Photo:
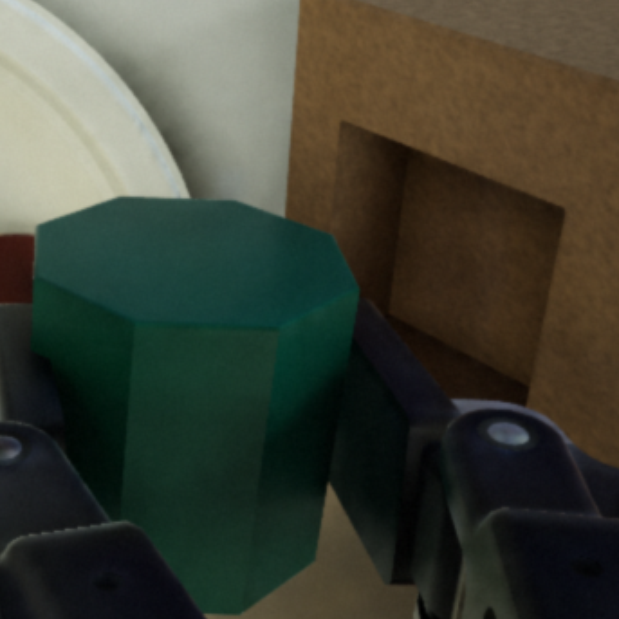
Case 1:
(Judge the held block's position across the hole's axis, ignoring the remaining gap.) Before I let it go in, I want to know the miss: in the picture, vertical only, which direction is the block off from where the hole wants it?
Up
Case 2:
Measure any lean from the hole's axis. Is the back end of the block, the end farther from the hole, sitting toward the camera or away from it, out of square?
Toward the camera
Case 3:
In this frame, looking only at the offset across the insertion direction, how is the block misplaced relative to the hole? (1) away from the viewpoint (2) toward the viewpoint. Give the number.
2
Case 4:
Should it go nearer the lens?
No
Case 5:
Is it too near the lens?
Yes
